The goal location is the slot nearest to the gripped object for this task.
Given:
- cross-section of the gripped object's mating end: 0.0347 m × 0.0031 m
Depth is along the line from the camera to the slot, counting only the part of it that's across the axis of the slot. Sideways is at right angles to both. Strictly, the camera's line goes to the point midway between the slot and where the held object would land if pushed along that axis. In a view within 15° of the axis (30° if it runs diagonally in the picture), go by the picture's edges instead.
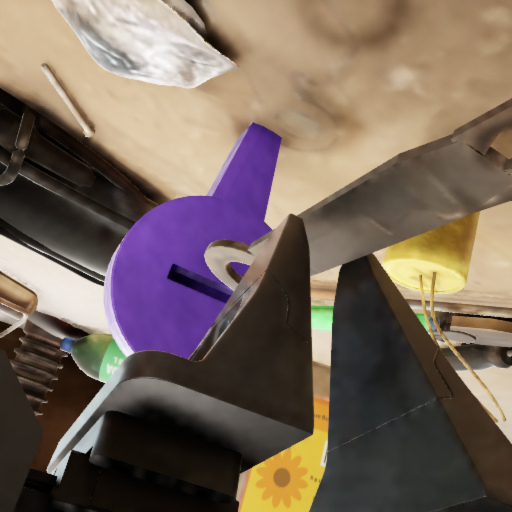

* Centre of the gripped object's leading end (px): (234, 286)
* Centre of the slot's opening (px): (210, 288)
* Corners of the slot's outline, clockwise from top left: (172, 263), (251, 297), (246, 312), (166, 278)
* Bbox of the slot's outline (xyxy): [166, 263, 251, 312]
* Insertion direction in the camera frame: [-0.38, 0.22, 0.90]
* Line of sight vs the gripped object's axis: 24°
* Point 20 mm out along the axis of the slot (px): (225, 280)
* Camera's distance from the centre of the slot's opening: 24.7 cm
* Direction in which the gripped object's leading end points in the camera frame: [-0.41, 0.22, 0.89]
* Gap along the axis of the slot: 31 mm
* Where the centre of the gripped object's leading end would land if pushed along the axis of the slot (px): (209, 298)
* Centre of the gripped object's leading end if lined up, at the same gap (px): (234, 274)
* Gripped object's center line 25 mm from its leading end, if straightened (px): (259, 274)
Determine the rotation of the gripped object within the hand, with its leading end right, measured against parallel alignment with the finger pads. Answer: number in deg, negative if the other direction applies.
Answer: 0
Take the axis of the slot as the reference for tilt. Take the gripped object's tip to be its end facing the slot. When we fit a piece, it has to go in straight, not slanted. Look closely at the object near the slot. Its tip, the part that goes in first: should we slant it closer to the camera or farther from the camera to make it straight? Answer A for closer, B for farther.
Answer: B
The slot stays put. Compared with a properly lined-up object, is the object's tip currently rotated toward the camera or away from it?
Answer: The tip is rotated 2° toward the camera.
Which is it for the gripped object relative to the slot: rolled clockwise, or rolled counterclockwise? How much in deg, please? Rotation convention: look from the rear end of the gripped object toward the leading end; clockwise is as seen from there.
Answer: Clockwise, 10°
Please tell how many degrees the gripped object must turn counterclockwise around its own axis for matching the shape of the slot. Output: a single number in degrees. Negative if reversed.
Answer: +10
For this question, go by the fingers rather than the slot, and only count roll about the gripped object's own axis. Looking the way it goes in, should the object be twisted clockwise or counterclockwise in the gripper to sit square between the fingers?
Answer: It should be twisted counterclockwise in the gripper.
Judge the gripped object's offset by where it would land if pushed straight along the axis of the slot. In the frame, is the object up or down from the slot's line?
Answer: It's down from the line in the frame.
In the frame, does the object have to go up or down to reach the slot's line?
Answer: It has to go up in the frame.
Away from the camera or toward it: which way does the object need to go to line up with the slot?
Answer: away
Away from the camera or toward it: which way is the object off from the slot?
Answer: toward
